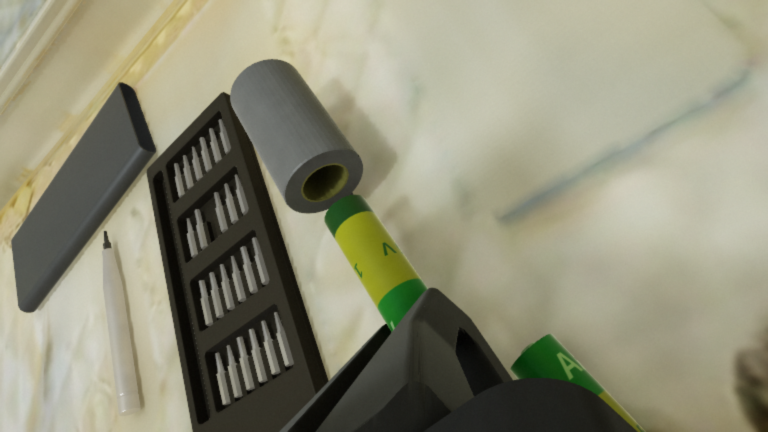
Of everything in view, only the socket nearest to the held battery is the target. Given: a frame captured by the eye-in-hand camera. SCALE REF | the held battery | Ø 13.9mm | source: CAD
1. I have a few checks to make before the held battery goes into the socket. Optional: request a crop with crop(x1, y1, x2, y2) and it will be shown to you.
crop(270, 130, 470, 330)
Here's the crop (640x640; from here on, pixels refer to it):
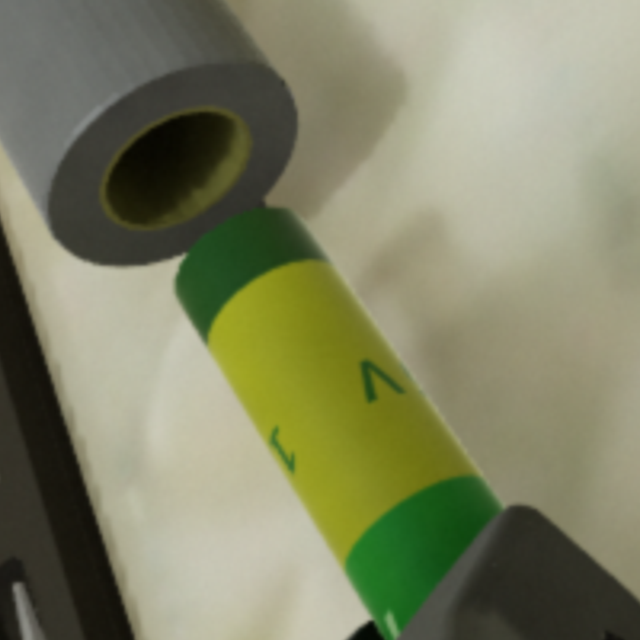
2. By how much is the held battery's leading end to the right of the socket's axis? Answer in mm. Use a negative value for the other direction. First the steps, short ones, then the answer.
Leading end at (240, 259), socket at (177, 170)
Gap along the axis ≈ 12.5 mm
Pushed straight in, it lands at (182, 168)
Its miss has a component of 4.9 px to the right
Scale that way ≈ 10.28 px/mm
Offset = 4.9 / 10.28 = 0.5 mm
Answer: 0.5
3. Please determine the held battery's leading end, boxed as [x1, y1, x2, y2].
[172, 203, 306, 311]
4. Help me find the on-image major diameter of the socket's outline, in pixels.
154 px
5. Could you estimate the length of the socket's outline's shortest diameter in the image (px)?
95 px
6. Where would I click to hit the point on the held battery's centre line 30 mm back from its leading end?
(404, 509)
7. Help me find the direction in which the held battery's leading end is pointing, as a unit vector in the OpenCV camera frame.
[-0.50, -0.70, 0.52]
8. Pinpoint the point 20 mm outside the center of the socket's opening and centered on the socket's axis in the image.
(272, 318)
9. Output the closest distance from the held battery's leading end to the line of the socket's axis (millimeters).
0.5 mm
